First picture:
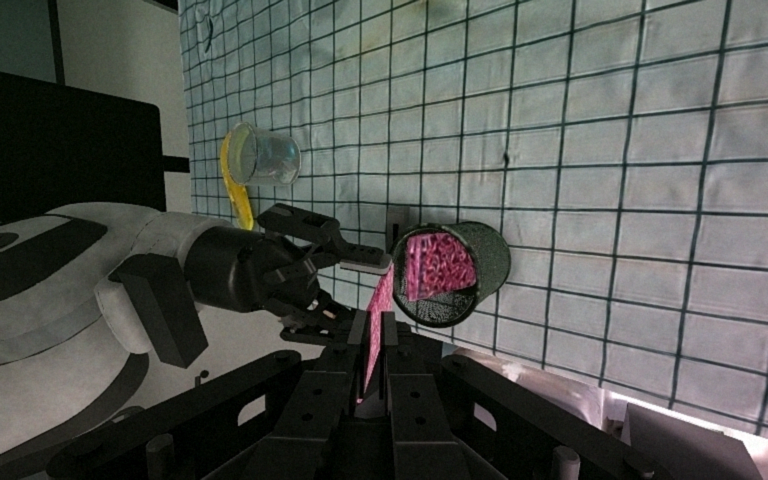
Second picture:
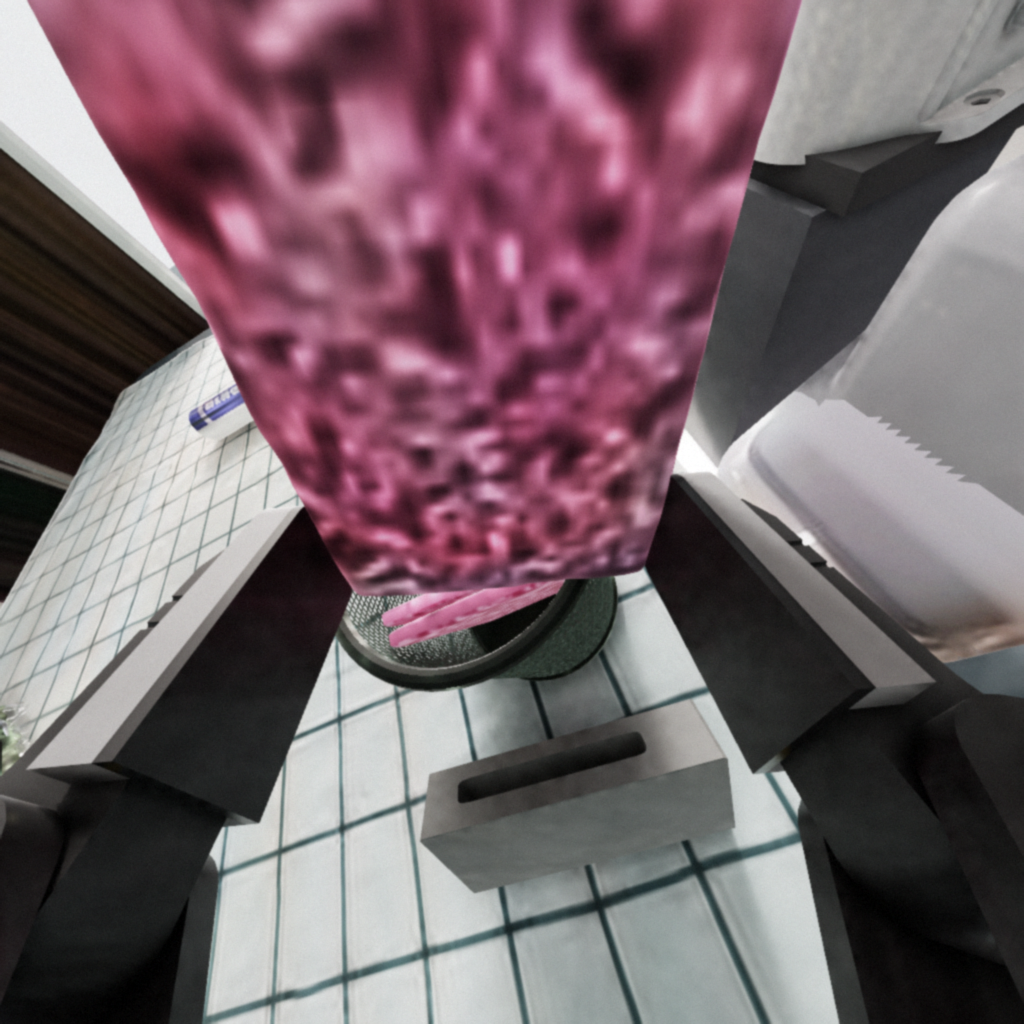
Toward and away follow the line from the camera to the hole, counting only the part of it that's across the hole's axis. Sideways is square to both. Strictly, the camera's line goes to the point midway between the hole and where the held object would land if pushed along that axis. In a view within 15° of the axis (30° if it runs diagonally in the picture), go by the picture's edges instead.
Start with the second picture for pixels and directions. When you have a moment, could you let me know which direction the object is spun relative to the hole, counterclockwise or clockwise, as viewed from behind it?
Clockwise
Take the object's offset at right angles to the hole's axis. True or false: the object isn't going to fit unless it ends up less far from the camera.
False
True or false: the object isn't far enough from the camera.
True
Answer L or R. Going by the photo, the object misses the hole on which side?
R
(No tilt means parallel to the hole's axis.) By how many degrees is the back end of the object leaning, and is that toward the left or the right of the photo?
10°, toward the right.
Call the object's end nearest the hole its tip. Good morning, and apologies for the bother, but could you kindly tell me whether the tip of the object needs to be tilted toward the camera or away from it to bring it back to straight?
Toward
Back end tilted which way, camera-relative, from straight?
Toward the camera.
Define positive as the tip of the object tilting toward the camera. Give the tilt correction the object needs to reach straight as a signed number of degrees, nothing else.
16
